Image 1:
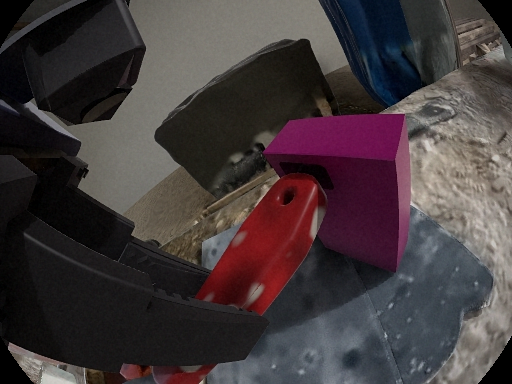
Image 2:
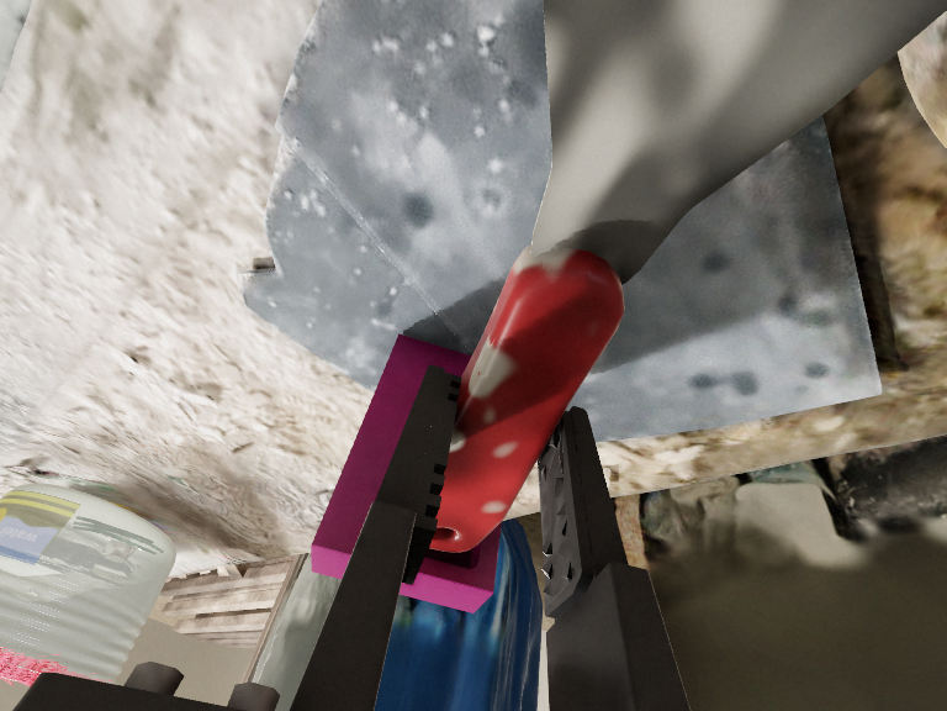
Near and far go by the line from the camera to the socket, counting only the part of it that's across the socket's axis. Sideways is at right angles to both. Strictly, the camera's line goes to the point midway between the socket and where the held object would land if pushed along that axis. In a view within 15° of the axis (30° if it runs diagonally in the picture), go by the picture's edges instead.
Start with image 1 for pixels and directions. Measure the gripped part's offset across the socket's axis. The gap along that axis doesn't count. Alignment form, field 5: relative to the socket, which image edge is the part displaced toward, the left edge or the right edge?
Right edge
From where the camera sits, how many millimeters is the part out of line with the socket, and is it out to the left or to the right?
2.3 mm, to the right
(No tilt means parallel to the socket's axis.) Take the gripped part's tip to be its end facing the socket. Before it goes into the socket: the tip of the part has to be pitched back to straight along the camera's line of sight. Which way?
Away from the lens
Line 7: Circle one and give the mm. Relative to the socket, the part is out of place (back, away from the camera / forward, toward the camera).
Forward, toward the camera, 1.3 mm
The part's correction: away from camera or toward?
Away from the camera.
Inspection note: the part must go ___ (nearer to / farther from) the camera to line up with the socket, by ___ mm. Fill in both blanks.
Farther from, 1.3 mm
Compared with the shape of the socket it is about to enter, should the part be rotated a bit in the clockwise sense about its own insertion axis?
Yes
